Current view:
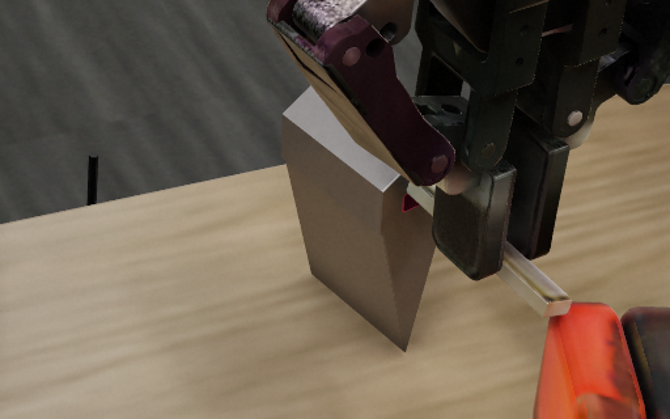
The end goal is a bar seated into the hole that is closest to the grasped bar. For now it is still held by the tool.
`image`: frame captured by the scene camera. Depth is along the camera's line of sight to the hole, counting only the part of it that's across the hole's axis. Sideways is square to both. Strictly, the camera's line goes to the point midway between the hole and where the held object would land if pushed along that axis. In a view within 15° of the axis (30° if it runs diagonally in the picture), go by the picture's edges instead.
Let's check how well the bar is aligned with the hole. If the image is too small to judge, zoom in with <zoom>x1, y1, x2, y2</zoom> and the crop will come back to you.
<zoom>360, 100, 500, 240</zoom>
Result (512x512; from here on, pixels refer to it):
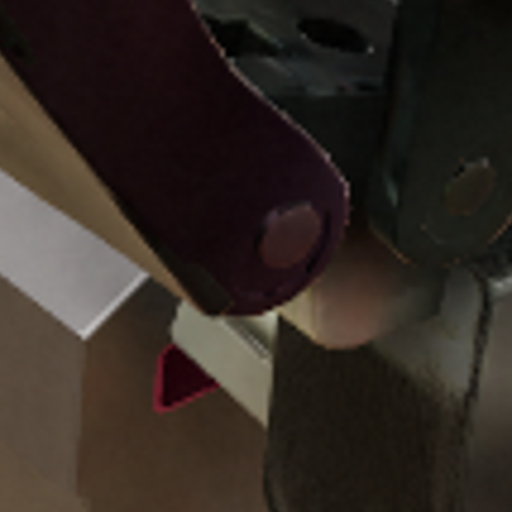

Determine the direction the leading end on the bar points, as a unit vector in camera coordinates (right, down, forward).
[-0.56, -0.54, 0.63]

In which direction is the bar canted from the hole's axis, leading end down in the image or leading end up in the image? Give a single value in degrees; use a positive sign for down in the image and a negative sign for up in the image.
-4

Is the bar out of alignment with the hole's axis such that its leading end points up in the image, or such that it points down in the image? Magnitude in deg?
4° up

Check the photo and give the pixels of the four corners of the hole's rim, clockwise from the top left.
[163, 350], [264, 305], [259, 365], [159, 411]

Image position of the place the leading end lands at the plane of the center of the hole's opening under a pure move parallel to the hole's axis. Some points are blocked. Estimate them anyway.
[216, 303]

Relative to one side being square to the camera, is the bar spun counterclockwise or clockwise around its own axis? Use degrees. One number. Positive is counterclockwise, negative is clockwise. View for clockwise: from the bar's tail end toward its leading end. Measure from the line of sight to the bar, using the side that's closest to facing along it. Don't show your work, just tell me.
34

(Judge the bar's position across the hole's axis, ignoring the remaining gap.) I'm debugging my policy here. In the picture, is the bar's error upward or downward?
Upward

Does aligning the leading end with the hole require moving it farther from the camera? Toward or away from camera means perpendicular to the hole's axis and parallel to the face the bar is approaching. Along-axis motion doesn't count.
Yes

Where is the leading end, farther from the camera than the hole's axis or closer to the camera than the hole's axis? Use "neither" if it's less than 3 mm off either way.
Closer

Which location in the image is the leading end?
[220, 306]

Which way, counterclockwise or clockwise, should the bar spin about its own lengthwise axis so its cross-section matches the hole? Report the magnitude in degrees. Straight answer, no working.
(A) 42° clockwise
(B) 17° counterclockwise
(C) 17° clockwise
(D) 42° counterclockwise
B

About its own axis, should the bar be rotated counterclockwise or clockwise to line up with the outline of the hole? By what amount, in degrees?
17° counterclockwise

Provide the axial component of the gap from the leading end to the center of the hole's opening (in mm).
0.4

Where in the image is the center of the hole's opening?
[211, 358]

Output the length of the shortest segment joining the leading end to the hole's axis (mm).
5.0
